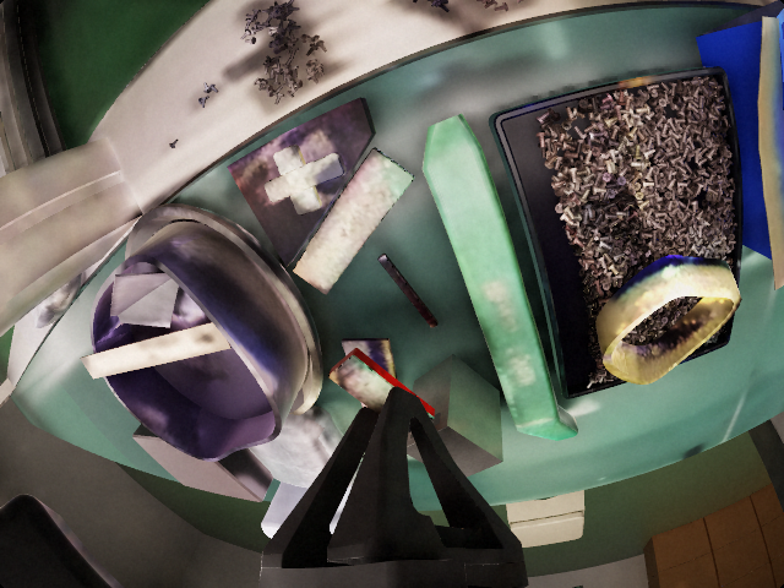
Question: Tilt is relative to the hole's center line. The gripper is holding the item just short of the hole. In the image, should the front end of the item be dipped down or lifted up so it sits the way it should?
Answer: up
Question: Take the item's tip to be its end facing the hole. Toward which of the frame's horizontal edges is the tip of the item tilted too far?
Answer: Toward the bottom edge
